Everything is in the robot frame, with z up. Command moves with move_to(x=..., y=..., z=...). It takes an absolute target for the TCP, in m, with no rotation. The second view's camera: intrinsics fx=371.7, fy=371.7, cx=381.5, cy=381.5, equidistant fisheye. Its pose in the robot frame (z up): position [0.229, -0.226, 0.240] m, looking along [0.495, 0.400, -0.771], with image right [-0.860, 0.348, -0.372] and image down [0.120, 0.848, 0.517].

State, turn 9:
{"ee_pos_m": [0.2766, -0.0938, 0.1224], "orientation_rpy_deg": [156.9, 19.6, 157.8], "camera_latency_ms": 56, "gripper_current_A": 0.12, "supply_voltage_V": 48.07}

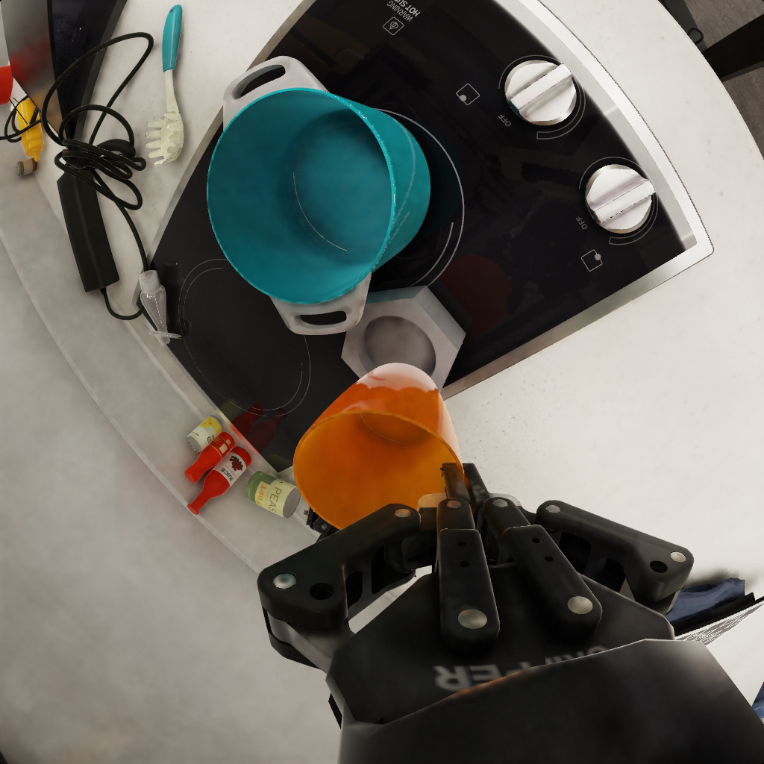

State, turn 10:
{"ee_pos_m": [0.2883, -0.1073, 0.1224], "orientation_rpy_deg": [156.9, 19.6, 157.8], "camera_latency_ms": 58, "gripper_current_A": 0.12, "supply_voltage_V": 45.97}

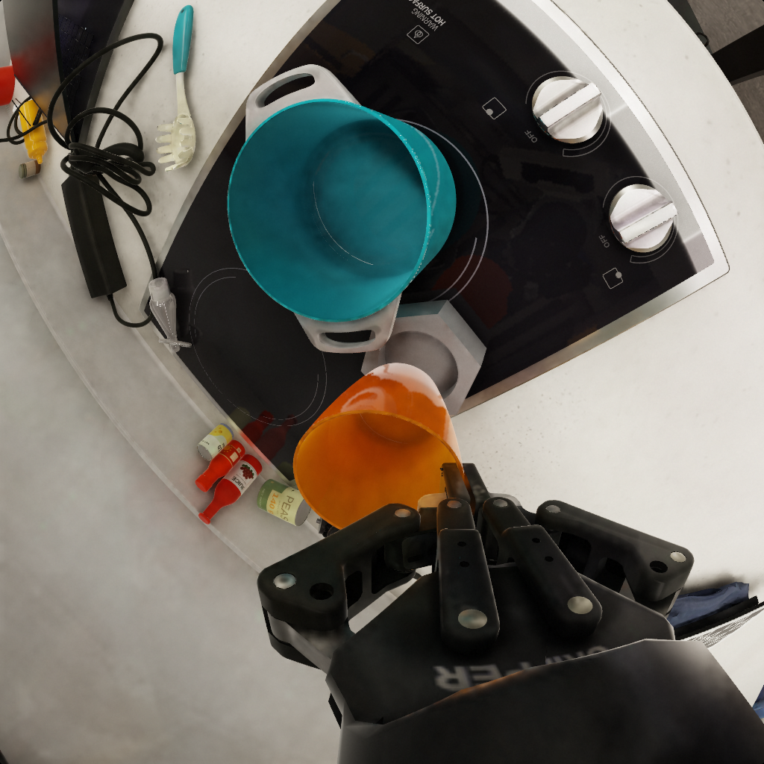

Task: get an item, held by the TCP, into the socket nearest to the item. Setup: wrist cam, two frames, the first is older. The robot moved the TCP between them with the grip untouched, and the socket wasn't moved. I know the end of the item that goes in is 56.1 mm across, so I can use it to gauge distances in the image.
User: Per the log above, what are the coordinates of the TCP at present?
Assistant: [0.2883, -0.1073, 0.1224]

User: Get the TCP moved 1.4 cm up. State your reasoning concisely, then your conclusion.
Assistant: Now at [0.2883, -0.1073, 0.1224]
Move by [0.0000, 0.0000, 0.0140]
x: 0.2883 + 0.0000 = 0.2883
y: -0.1073 + 0.0000 = -0.1073
z: 0.1224 + 0.0140 = 0.1364
=> move_to(x=0.2883, y=-0.1073, z=0.1364)

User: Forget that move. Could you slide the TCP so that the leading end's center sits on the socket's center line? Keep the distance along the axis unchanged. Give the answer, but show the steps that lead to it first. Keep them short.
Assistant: Now at [0.2883, -0.1073, 0.1224]
Move by [-0.0024, -0.0029, 0.0000]
x: 0.2883 - 0.0024 = 0.2859
y: -0.1073 - 0.0029 = -0.1102
z: 0.1224 + 0.0000 = 0.1224
=> move_to(x=0.2859, y=-0.1102, z=0.1224)
